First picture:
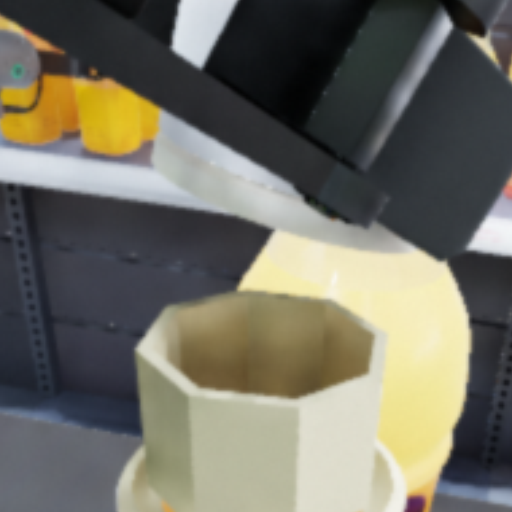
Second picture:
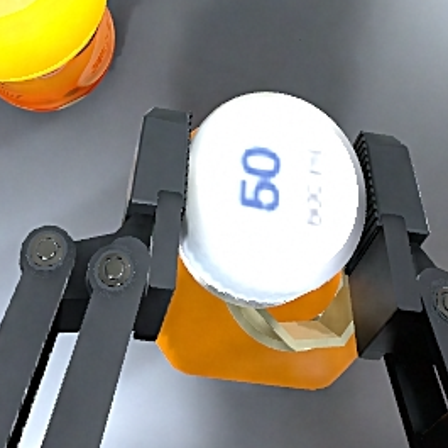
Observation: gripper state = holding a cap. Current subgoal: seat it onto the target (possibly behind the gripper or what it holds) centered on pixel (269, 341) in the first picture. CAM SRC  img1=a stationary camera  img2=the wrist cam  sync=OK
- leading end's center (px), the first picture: (293, 202)
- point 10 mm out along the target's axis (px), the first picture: (270, 252)
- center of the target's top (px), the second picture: (312, 273)
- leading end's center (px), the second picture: (253, 209)
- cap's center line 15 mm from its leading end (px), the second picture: (270, 189)
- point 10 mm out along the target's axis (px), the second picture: (326, 280)
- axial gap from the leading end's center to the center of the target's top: 9.4 mm
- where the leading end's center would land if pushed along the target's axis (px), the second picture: (245, 207)
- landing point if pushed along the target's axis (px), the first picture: (291, 275)
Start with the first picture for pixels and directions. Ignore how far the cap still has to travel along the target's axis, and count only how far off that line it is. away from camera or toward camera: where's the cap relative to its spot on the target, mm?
away from camera, 17.9 mm
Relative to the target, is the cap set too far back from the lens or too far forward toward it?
Too far back from the lens, 17.9 mm.
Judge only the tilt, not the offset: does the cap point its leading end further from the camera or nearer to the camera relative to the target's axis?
nearer
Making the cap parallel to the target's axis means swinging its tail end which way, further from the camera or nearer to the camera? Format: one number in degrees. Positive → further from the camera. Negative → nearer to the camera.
-6
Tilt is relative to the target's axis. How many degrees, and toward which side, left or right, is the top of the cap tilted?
13 degrees, right
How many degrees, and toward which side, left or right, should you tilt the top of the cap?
13 degrees, left
